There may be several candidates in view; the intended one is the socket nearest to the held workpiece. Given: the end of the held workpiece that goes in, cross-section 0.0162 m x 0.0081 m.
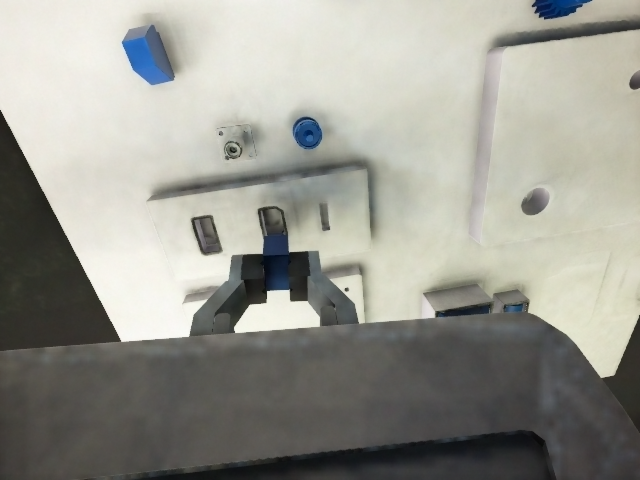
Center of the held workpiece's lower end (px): (277, 246)
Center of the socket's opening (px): (273, 226)
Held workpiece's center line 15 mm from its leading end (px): (277, 263)
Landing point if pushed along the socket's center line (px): (277, 234)
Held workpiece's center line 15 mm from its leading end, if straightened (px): (277, 260)

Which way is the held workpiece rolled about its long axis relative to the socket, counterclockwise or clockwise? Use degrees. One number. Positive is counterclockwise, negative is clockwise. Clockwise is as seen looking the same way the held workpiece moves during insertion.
-7

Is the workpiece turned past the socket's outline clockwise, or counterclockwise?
clockwise

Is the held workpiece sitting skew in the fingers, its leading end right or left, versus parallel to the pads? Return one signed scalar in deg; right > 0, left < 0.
0

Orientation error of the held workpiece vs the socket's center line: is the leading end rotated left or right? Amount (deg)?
0°

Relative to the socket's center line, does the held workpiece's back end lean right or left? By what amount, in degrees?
0°

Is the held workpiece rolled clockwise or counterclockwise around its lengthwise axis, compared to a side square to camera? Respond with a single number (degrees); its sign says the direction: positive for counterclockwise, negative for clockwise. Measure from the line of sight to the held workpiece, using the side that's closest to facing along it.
3

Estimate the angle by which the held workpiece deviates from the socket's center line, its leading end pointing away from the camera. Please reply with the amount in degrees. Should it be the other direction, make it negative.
-7

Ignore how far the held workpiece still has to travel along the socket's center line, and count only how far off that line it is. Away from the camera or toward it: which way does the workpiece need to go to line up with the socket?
toward

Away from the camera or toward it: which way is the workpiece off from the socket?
away
